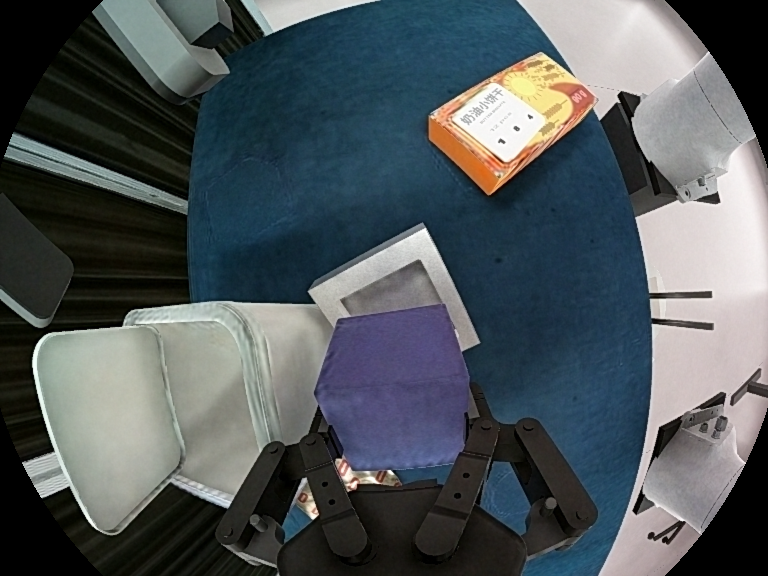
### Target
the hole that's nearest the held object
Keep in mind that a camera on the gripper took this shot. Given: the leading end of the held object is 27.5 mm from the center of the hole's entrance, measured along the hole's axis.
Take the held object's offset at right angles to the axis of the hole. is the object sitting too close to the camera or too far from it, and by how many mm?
too far from the camera, 11.8 mm
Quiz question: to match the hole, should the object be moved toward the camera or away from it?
Toward it
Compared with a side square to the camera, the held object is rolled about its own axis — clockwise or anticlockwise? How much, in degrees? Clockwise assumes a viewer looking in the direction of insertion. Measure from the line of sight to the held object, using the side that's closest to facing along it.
Anticlockwise, 7 degrees
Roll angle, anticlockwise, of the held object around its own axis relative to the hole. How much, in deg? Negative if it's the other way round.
-19
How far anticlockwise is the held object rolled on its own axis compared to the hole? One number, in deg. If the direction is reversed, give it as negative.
-19
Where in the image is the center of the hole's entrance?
[399, 320]
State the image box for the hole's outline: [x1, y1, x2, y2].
[333, 258, 459, 370]
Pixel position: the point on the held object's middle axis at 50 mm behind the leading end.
[400, 408]
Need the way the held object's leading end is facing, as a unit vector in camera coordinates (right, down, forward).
[0.03, -0.40, 0.92]
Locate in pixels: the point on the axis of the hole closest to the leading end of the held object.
[400, 340]
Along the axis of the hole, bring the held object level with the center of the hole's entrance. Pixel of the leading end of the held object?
[398, 333]
